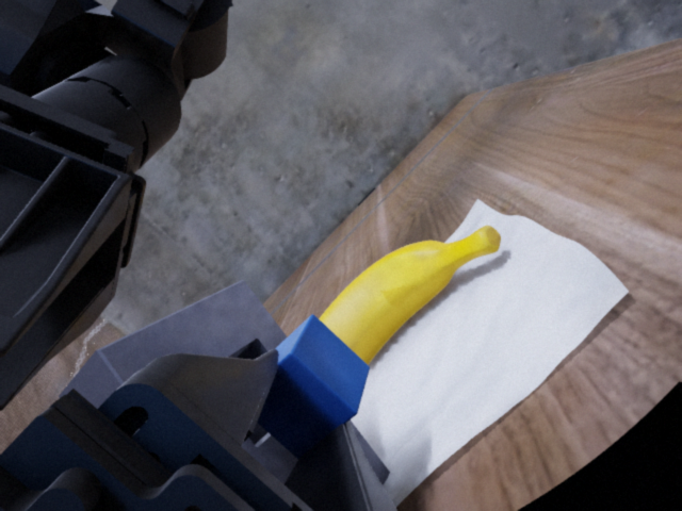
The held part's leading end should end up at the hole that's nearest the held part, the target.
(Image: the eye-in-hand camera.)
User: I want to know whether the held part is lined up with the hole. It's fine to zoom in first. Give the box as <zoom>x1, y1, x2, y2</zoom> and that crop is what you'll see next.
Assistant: <zoom>140, 241, 410, 511</zoom>
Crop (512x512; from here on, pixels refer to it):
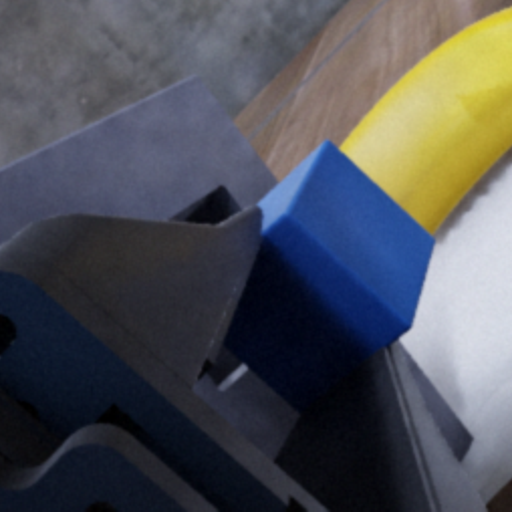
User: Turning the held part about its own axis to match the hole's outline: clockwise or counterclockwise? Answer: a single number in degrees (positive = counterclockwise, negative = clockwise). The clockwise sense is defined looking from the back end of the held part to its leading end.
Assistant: -14
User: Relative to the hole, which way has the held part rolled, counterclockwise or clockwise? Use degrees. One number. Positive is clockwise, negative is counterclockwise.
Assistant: -14
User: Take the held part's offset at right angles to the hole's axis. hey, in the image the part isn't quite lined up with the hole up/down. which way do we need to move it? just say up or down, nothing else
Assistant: up
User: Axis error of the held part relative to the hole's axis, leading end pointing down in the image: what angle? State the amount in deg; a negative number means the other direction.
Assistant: 3
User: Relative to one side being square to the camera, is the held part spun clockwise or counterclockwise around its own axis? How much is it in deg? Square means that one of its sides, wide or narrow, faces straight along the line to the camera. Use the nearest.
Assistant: 14 degrees counterclockwise
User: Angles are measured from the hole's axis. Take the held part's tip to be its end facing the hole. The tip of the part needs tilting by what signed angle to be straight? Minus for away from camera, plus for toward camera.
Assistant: -11°
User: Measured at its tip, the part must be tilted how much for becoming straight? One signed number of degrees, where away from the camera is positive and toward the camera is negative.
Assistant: +11°
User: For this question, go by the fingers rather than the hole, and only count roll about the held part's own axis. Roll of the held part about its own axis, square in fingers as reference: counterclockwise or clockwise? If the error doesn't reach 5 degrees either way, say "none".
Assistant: none
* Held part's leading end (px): (265, 316)
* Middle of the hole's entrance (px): (222, 281)
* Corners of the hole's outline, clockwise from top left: (117, 251), (222, 184), (315, 307), (221, 393)
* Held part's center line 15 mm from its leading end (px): (324, 264)
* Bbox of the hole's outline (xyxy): [117, 184, 315, 393]
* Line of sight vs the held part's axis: 54 degrees
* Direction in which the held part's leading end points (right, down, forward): [-0.67, 0.65, 0.37]
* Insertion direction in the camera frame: [-0.62, 0.57, 0.54]
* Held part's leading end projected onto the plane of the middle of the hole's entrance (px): (247, 329)
